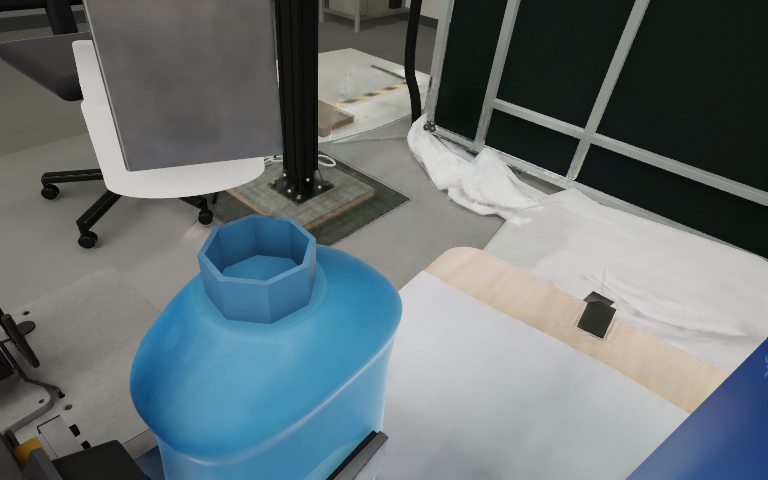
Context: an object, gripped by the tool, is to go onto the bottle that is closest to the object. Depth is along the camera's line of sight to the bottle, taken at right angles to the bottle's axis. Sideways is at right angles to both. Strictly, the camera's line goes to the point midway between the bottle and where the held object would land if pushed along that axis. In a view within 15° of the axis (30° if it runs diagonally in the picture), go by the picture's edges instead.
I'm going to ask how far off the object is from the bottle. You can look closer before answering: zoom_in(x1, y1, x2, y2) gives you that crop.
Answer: zoom_in(0, 10, 420, 430)
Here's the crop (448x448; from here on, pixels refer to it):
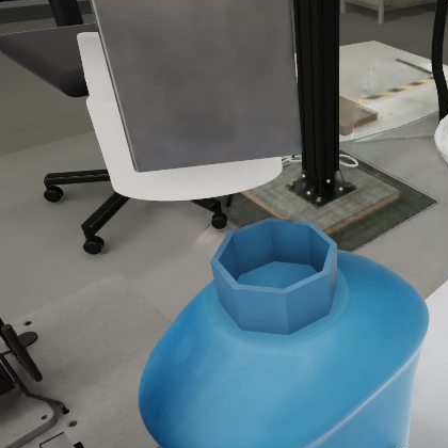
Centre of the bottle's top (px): [276, 251]
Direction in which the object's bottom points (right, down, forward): [0.00, 0.90, 0.43]
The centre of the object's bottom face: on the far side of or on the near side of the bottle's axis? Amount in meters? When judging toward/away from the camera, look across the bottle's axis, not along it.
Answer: 0.009 m to the far side
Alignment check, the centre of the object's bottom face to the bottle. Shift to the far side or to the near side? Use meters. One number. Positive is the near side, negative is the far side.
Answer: 0.009
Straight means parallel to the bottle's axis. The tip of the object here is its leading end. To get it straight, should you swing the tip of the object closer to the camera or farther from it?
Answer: farther
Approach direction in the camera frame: [-0.09, 0.78, 0.61]
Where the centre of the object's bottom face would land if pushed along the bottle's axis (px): [214, 235]
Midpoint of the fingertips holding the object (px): [209, 130]
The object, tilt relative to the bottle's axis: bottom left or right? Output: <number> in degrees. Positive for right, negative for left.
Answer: 0.6
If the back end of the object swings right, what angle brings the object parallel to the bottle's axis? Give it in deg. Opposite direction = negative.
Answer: 0.6
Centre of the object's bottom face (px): [202, 173]
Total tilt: 13.5 degrees
